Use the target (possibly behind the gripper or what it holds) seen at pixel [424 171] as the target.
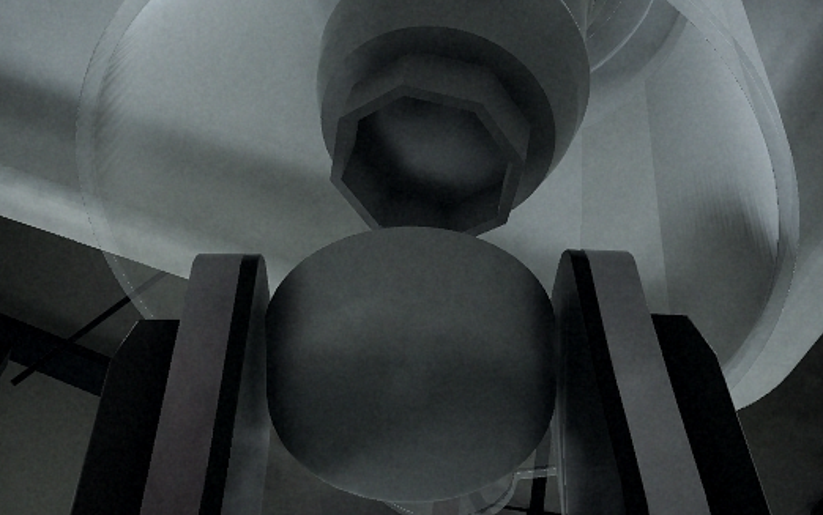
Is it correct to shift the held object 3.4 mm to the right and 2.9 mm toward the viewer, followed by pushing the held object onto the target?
Not yet. That move goes the wrong way. Swing the held object's back end 11° to the left and 3° away from the viewer, pivoting on its leading end. Shift the held object 3.4 mm to the left and 2.9 mm toward the viewer. Then slide it straight on.
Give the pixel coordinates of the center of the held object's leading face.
(408, 340)
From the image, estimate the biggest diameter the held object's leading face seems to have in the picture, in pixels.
292
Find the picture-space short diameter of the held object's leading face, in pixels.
207
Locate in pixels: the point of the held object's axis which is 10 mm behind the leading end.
(411, 412)
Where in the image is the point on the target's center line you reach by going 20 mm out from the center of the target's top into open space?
(393, 276)
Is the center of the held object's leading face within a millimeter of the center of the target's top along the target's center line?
No
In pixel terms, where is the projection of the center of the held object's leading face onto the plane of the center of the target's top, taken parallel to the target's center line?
(445, 196)
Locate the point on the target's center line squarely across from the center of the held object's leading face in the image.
(383, 313)
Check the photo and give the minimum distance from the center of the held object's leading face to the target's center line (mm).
4.5
